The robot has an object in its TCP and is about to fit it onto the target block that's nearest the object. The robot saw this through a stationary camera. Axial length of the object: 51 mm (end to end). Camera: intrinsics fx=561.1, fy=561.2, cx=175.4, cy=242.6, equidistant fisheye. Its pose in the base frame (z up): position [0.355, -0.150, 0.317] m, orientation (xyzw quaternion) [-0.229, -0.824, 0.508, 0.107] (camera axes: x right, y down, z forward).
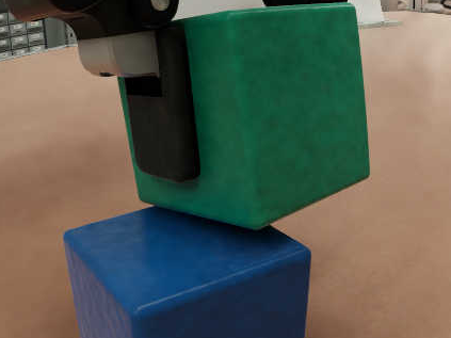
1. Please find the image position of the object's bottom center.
[254, 191]
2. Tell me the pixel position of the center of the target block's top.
[180, 237]
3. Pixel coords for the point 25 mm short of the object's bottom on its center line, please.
[244, 105]
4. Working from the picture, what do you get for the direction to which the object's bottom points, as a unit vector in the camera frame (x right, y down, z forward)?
[0.15, 0.92, 0.35]
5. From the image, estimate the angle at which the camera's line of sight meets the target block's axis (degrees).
63
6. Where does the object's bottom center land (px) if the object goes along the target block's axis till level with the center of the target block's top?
[254, 204]
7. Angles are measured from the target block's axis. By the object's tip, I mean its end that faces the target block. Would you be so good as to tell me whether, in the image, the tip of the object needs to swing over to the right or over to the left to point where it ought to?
It needs to swing 6° over to the left.
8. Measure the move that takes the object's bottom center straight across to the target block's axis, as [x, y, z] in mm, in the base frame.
[28.3, 6.0, 0.0]
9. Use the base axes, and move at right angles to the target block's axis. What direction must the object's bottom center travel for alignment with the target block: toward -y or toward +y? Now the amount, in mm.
6.0 mm +y
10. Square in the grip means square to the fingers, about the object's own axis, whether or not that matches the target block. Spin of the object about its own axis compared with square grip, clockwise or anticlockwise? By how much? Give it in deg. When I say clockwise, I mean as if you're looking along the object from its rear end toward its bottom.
3 degrees anticlockwise
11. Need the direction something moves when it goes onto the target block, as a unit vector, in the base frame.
[0.00, 0.00, -1.00]
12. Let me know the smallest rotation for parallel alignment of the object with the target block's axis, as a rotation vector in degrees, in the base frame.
[-8, -2, 0]
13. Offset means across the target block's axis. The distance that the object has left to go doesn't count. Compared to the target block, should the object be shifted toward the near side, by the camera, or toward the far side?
Toward the near side, 20.3 mm.
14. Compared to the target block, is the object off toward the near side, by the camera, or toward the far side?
Toward the far side, 20.3 mm.
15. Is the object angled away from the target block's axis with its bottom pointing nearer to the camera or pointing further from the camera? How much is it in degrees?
6 degrees nearer
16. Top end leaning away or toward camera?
away
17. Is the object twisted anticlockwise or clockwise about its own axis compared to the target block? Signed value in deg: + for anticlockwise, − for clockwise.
+10
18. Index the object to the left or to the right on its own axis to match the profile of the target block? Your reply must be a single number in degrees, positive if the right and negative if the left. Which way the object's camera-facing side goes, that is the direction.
-10
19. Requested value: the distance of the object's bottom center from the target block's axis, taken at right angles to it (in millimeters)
28.9
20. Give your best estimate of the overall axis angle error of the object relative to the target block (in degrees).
9
